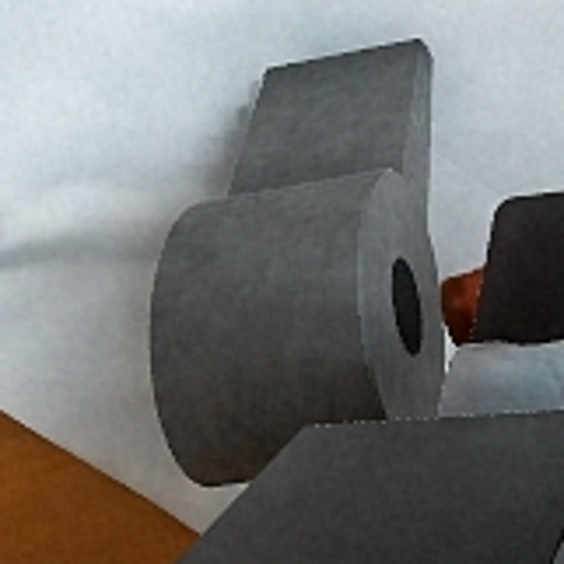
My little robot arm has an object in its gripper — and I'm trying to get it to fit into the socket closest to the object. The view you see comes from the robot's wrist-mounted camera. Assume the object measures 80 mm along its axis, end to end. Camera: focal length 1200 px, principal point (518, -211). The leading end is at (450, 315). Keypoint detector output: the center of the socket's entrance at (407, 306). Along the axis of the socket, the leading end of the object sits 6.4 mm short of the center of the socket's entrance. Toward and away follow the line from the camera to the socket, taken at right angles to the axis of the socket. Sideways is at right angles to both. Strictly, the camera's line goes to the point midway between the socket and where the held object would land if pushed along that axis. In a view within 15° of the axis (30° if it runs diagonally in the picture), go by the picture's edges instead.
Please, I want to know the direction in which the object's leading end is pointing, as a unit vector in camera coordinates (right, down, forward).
[-0.96, 0.27, 0.09]
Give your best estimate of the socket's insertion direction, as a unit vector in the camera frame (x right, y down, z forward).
[-0.97, 0.21, 0.14]
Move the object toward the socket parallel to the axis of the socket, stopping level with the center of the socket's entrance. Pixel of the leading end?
(400, 323)
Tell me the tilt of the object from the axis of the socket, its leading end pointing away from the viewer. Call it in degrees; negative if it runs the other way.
-1.3
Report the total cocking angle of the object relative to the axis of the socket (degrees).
4.4°
